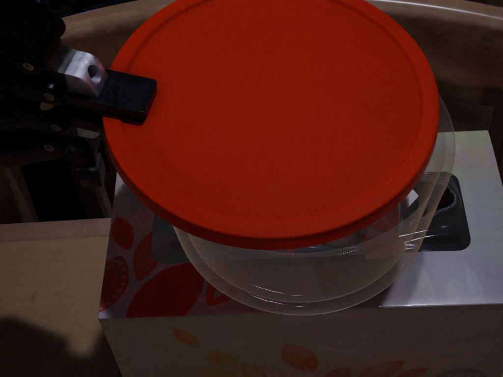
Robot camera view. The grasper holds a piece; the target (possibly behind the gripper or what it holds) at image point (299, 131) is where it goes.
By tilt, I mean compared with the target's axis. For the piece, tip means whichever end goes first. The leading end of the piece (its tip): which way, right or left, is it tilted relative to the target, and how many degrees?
Left, 2.5°
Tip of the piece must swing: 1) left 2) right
2
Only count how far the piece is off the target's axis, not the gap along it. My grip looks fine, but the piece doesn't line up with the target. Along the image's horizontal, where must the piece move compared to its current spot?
To the right of it.
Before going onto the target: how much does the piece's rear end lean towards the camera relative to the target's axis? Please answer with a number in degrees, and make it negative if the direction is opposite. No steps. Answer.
5.1
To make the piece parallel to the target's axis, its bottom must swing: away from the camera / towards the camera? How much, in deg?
Towards, 5.1°
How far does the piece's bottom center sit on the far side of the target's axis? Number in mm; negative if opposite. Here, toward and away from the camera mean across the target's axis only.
2.3
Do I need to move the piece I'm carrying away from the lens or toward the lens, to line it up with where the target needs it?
I need to move it toward the lens.
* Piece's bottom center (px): (269, 105)
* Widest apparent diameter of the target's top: 309 px
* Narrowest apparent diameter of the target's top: 229 px
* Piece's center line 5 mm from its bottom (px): (270, 98)
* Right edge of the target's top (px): (454, 126)
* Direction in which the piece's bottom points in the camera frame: [0.01, 0.55, 0.83]
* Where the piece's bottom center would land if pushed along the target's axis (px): (271, 129)
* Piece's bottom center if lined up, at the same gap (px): (298, 107)
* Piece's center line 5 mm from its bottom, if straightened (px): (269, 97)
